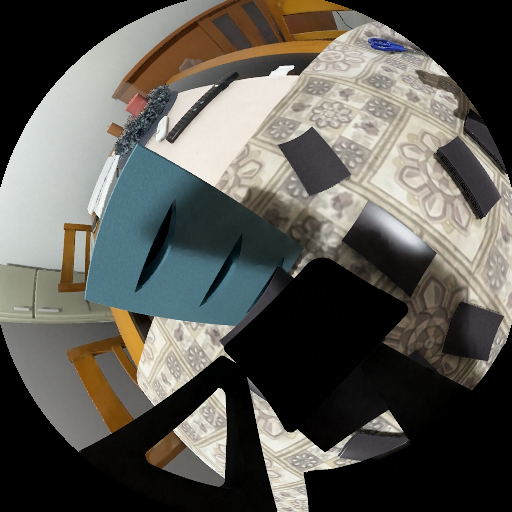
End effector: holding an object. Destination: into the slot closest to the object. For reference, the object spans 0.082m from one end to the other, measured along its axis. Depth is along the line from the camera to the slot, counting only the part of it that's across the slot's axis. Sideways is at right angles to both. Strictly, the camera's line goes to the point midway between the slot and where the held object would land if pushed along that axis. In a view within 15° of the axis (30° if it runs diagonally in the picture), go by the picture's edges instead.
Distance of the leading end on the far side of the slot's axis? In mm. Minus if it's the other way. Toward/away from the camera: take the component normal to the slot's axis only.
-2.0
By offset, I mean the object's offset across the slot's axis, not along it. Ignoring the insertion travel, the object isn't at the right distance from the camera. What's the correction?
Move it farther from the camera.
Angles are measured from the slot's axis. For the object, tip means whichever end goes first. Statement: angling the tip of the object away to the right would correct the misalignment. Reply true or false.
true
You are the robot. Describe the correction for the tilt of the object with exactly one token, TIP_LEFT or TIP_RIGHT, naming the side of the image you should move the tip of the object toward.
TIP_RIGHT
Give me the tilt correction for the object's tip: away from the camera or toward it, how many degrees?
Away from the camera, 15°
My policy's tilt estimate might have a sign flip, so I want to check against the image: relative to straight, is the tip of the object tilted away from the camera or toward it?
The tip is tilted toward the camera.
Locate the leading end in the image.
(249, 307)
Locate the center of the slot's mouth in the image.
(224, 274)
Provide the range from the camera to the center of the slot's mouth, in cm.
11.0 cm
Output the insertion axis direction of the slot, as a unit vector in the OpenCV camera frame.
[-0.53, -0.46, 0.72]
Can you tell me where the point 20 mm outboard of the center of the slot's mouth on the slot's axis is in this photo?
(240, 294)
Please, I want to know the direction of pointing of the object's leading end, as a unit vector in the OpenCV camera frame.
[-0.63, -0.58, 0.51]
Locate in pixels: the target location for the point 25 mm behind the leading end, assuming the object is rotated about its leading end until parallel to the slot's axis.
(281, 346)
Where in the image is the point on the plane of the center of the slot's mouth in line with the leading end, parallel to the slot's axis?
(222, 272)
